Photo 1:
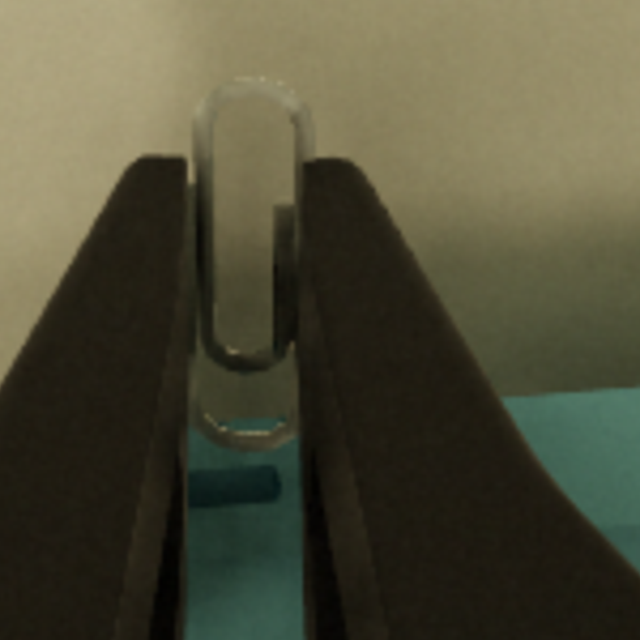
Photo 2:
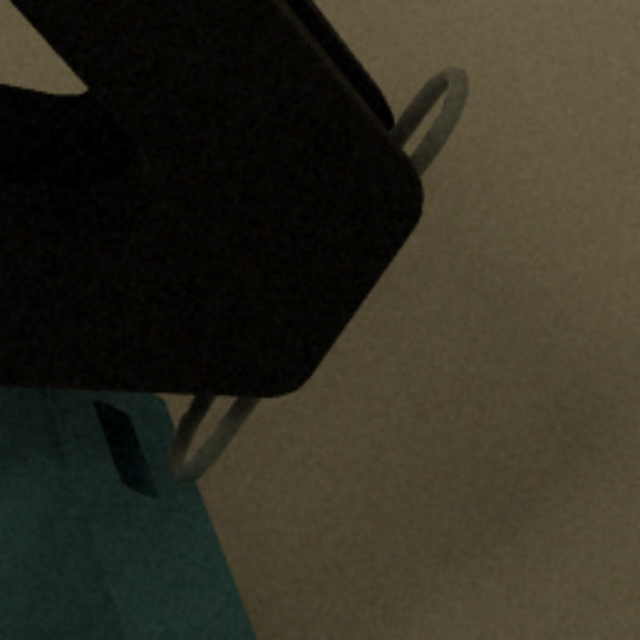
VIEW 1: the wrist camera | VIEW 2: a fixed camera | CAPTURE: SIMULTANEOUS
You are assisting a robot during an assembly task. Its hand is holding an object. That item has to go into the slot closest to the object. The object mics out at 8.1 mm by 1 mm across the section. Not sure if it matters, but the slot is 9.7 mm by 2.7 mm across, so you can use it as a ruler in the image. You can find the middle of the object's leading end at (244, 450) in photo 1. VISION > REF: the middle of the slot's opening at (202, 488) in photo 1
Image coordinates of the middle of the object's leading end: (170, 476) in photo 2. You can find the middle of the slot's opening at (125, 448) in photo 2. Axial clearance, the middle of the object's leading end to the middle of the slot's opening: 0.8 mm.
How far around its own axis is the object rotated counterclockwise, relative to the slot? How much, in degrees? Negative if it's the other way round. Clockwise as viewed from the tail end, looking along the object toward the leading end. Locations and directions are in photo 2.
-11
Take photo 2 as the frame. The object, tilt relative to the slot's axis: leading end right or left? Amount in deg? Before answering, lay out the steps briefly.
Leading end at (170, 476)
20 mm back along its center line: (368, 199)
If it were straight, that would be at (365, 197)
The difference has a component of 3.4 px right
At about 18.15 px/mm, that's 3.4 / 18.15 = 0.2 mm
Its tail end leans asin(0.2 / 20) = 1° that way, so its leading end points left
Answer: 1° left
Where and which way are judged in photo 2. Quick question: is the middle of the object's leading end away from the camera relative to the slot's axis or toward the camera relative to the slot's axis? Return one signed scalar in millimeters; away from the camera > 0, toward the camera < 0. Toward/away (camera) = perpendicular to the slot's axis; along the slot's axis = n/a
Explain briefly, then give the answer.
Photo 2: leading end at (170, 476), slot at (125, 448)
Photo 1: leading end at (244, 450), slot at (202, 488)
Let g be the gap along the axis, d the offset away from photo 2's camera, and s the offset to the right in photo 2
s ≈ 3.0 mm
In photo 2 it looks 0.2 mm out along the axis: 0.93 g + 0.36 d = 0.2
In photo 1 it looks 2.6 mm across the axis (right is positive): -0.92 d + 0.4 s = 2.6
Solving: g = 0.8 mm, d = -1.5 mm
Answer: -1.5
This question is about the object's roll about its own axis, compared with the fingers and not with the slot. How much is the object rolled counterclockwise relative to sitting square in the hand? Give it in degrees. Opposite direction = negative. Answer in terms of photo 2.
-5
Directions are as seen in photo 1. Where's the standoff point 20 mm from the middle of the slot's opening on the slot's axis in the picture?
(199, 246)
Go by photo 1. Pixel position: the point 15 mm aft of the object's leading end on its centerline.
(244, 270)
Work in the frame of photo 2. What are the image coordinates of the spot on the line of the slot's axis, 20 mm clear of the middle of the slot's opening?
(318, 172)
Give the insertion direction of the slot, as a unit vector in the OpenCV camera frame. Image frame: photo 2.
[-0.54, 0.81, 0.22]
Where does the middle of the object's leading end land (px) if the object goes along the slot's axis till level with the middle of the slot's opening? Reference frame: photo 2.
(162, 487)
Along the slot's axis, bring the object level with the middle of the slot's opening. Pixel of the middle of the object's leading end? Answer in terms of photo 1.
(244, 459)
